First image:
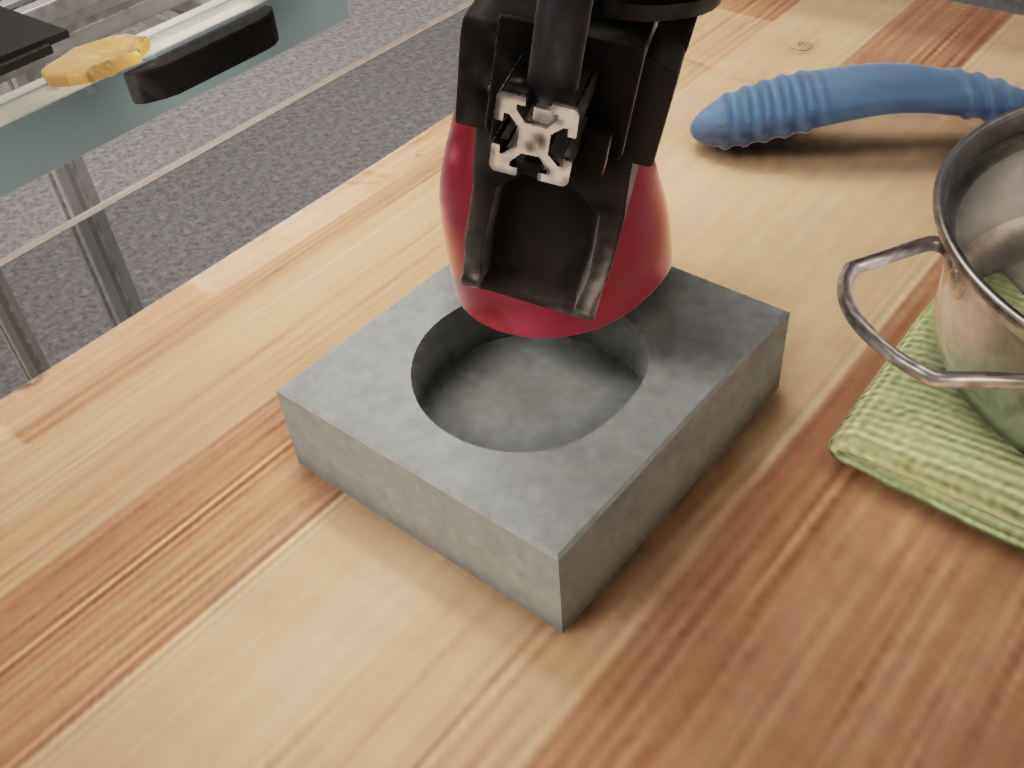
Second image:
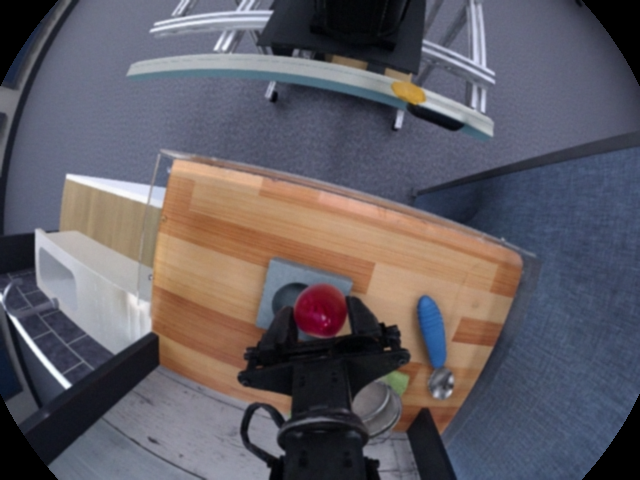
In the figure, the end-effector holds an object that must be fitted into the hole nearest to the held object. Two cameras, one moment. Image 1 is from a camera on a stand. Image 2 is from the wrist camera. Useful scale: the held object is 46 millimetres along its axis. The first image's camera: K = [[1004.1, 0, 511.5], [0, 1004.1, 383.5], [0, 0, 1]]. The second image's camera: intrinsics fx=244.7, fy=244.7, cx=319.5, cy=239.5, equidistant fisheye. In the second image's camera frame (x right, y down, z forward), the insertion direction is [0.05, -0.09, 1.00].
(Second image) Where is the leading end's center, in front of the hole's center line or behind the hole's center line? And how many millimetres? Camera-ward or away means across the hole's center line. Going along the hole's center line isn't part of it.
6.7 mm in front
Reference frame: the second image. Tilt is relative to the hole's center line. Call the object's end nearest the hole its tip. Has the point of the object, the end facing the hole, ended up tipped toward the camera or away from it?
Away from it
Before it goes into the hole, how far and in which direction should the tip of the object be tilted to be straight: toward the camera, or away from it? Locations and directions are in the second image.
6° toward the camera
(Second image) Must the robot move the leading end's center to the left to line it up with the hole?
Yes
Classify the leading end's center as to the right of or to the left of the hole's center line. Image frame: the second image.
Right
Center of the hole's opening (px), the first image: [528, 363]
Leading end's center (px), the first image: [562, 270]
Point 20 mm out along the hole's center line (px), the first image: [522, 273]
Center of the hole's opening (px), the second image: [296, 306]
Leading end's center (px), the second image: [321, 307]
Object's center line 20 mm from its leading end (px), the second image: [320, 314]
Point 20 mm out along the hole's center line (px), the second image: [293, 315]
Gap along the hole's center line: 5.5 mm
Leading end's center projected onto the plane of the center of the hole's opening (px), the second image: [321, 305]
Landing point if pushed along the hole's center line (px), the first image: [563, 293]
